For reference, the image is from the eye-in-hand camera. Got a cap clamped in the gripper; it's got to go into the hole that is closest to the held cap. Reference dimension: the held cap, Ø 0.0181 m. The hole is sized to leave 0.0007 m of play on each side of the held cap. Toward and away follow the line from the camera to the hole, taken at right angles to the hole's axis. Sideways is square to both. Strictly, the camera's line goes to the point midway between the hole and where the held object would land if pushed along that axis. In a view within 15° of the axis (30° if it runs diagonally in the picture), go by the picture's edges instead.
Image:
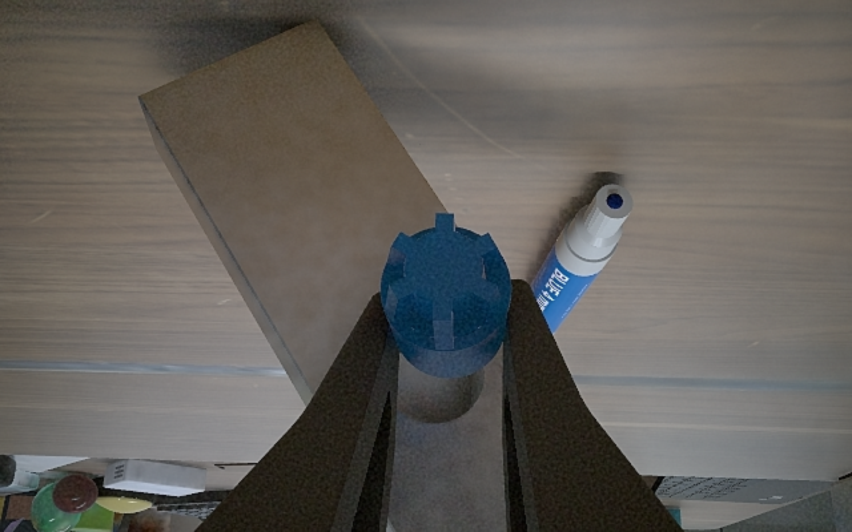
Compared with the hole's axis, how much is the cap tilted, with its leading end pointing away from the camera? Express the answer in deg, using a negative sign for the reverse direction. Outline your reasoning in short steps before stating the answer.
If it were straight, the cap would be seen about 20° from end-on
It's seen about 15° from end-on
Its tail end leans 20 - 15 = 5° toward the camera, so its leading end points away from the camera
Final answer: 5
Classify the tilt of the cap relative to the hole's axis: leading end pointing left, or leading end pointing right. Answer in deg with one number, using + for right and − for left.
7
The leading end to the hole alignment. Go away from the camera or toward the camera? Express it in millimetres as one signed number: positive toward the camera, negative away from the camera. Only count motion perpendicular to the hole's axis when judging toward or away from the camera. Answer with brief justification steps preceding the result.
Leading end at [449, 323], hole at [432, 371]
Gap along the axis ≈ 27.6 mm
Pushed straight in, it lands at [431, 370]
Its miss has a component of 0.6 px away from the camera
Scale that way ≈ 5.18 px/mm
Offset = 0.6 / 5.18 = 0.1 mm
Final answer: 0.1
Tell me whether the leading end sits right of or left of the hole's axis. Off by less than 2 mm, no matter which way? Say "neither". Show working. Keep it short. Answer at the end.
Leading end at [449, 323], hole at [432, 371]
Gap along the axis ≈ 27.6 mm
Pushed straight in, it lands at [431, 370]
Its miss has a component of 1.7 px left
Scale that way ≈ 5.38 px/mm
Offset = 1.7 / 5.38 = 0.3 mm
Final answer: neither
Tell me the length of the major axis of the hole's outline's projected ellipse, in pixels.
105
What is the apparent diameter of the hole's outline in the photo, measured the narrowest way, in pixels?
101
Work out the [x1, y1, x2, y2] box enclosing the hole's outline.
[380, 321, 484, 423]
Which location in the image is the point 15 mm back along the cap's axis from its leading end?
[446, 296]
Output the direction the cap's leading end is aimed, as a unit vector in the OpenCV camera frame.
[0.05, 0.32, 0.95]
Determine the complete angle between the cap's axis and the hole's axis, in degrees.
9
